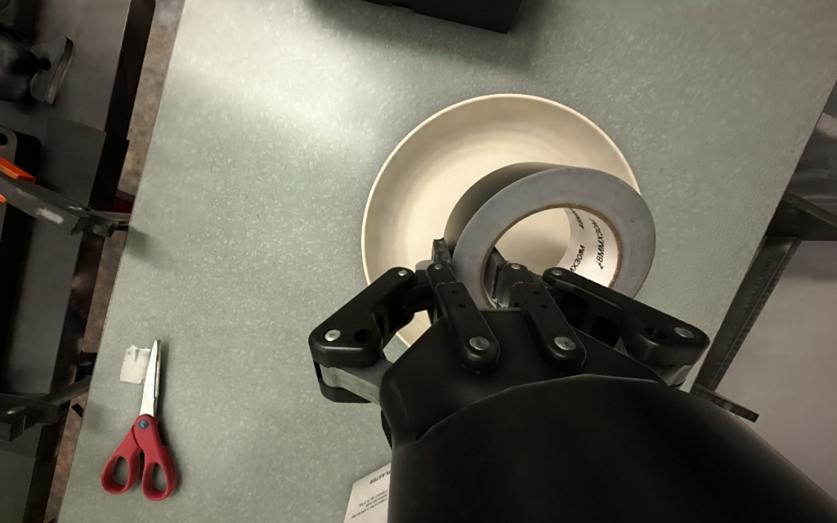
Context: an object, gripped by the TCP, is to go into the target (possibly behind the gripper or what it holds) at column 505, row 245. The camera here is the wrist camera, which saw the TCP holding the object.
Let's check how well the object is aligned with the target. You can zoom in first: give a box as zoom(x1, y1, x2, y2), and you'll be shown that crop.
zoom(250, 33, 740, 523)
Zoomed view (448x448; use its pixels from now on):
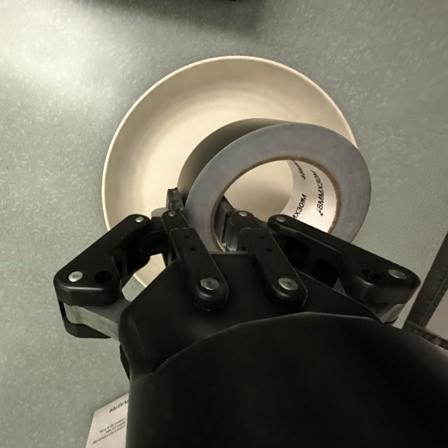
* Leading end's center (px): (245, 192)
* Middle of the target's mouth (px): (233, 194)
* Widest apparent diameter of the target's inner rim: 259 px
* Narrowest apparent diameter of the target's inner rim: 249 px
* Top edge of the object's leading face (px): (266, 117)
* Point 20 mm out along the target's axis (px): (241, 195)
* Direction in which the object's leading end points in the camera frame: [0.00, -0.41, 0.91]
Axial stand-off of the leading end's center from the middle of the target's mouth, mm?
Can't tell exactly from this far: about 9 to 34 mm. A closer look would settle it.
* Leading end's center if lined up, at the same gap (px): (245, 195)
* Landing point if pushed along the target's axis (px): (233, 191)
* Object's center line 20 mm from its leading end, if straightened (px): (256, 193)
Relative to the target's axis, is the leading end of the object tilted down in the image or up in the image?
Up
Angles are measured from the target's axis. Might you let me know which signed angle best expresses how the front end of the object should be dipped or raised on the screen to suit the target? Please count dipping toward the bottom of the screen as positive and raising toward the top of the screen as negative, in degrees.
+18.5°
